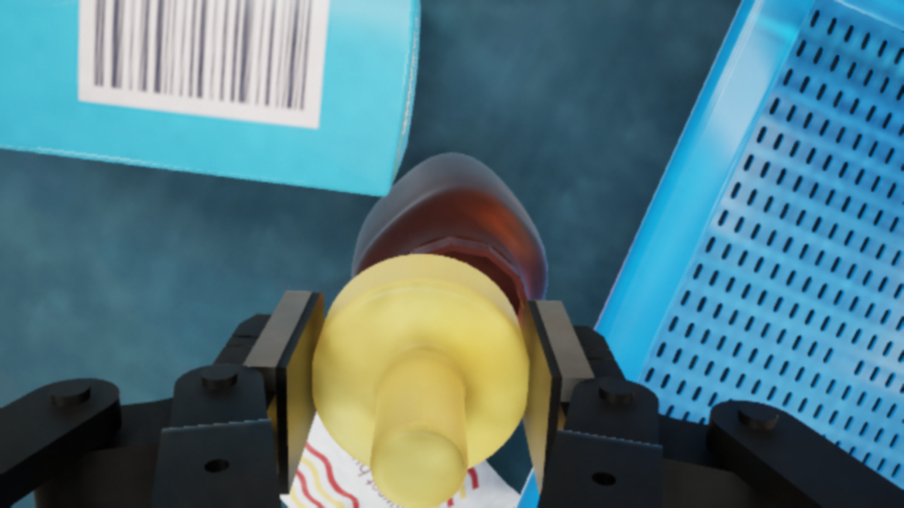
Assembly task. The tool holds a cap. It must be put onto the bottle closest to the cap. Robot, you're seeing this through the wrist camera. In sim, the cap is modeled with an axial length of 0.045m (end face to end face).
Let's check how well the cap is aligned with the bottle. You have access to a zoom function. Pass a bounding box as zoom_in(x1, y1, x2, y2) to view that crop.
zoom_in(220, 138, 590, 508)
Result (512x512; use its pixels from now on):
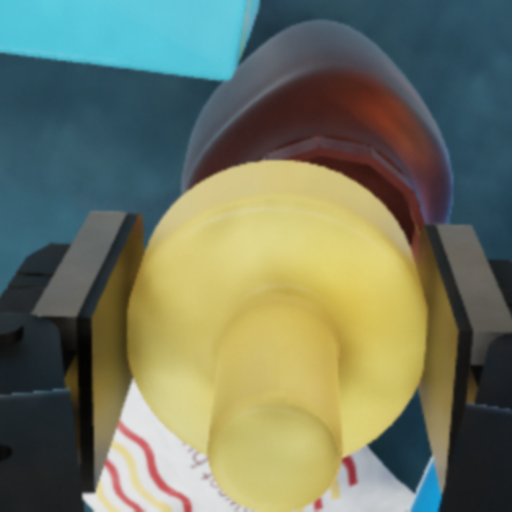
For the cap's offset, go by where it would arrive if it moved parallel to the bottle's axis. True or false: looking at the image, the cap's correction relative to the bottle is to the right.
True
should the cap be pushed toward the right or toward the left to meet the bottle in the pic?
toward the right
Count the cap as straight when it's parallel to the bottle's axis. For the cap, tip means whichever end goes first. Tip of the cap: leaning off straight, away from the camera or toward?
Toward
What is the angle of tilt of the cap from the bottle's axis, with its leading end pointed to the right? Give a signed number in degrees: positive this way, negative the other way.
1
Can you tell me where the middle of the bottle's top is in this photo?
(326, 250)
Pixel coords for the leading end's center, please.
(278, 291)
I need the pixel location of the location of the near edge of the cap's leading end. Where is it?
(265, 159)
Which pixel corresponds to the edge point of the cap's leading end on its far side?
(291, 414)
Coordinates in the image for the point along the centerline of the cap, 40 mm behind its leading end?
(275, 437)
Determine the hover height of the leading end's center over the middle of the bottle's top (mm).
21.8 mm
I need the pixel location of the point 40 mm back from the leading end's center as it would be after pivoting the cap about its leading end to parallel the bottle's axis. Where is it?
(280, 403)
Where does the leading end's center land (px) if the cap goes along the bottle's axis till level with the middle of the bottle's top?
(278, 251)
